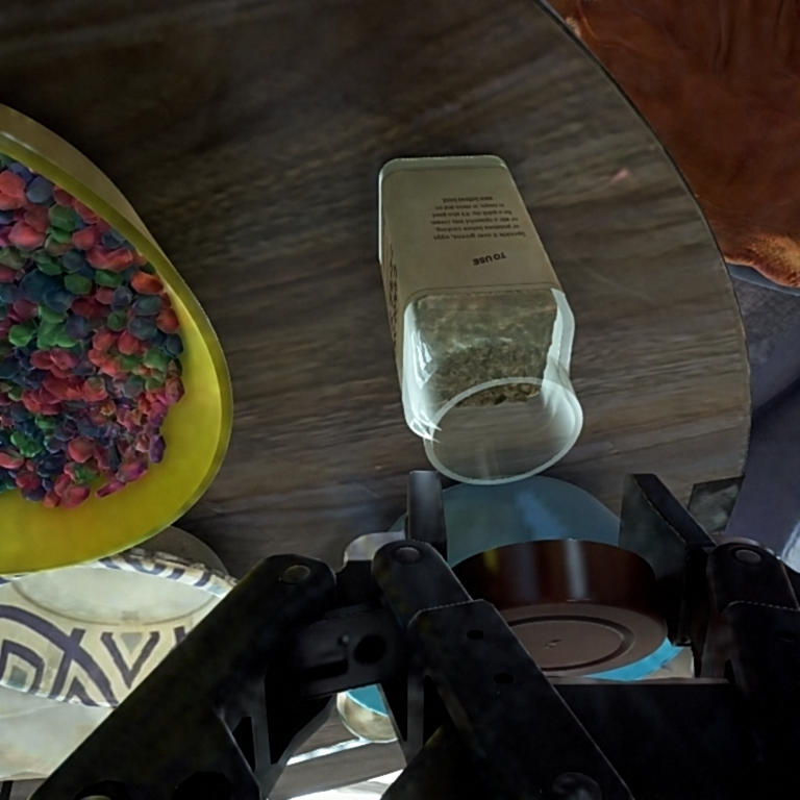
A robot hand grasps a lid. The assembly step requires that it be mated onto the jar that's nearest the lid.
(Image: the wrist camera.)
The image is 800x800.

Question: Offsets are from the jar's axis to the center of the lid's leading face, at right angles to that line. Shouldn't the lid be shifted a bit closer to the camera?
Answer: Yes

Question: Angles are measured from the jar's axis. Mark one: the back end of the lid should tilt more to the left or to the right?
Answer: right

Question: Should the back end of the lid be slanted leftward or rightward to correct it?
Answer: It should be slanted rightward.

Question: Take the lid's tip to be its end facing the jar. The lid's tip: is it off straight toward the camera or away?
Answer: Toward, by 4°.
